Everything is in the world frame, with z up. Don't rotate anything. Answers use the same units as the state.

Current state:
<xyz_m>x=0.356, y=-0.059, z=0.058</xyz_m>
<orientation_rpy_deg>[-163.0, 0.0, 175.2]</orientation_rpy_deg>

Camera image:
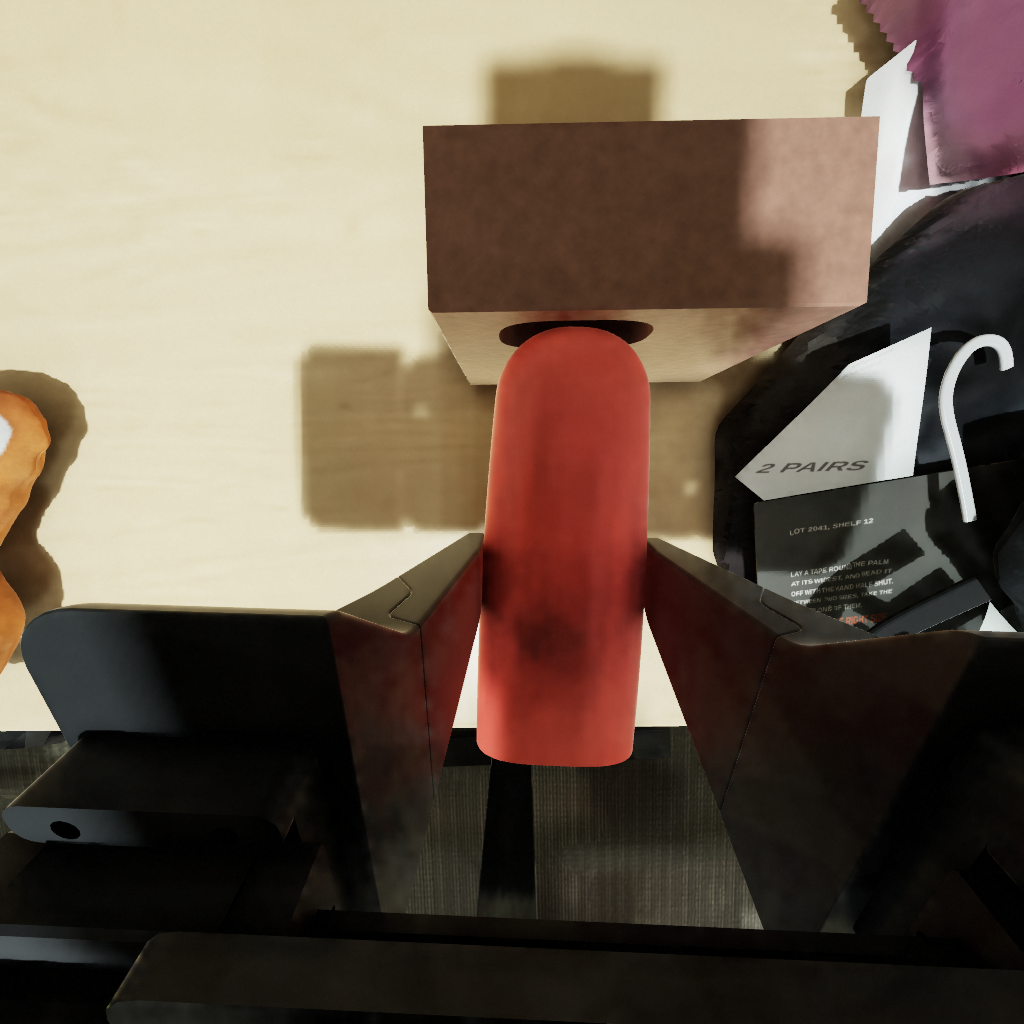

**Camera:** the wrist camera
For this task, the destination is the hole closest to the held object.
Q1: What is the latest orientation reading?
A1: [-163.0, 0.0, 175.2]
